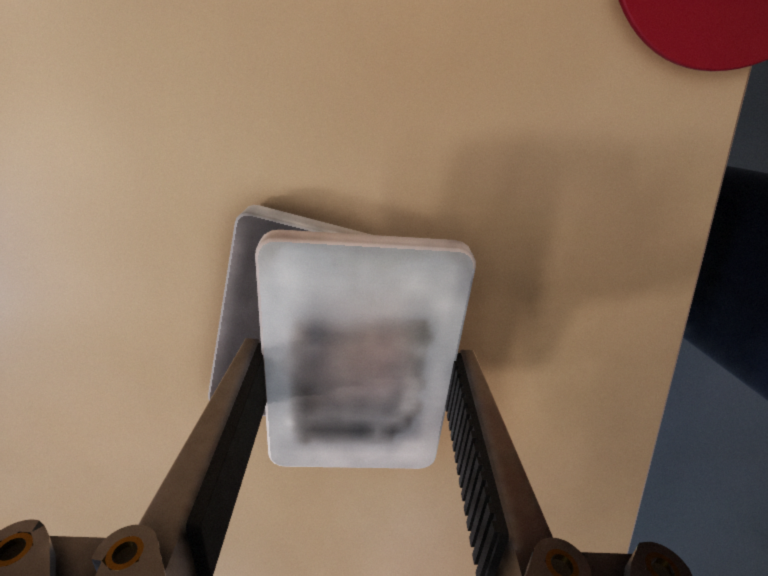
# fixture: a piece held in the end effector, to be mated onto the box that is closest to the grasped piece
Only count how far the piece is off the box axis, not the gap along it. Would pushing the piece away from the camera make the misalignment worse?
No
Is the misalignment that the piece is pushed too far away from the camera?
No
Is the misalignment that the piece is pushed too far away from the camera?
No
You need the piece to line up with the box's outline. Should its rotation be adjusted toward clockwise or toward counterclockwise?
It should be adjusted toward clockwise.
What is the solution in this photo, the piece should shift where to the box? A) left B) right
A
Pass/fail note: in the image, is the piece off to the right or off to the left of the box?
Off to the right
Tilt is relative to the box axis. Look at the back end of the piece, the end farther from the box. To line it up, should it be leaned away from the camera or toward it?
Toward it
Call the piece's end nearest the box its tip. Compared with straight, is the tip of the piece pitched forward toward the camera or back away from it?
The tip is pitched forward toward the camera.
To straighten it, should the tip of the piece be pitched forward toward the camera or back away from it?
The tip should be pitched back away from the camera.
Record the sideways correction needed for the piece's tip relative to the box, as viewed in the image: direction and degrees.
Right, 1.5°
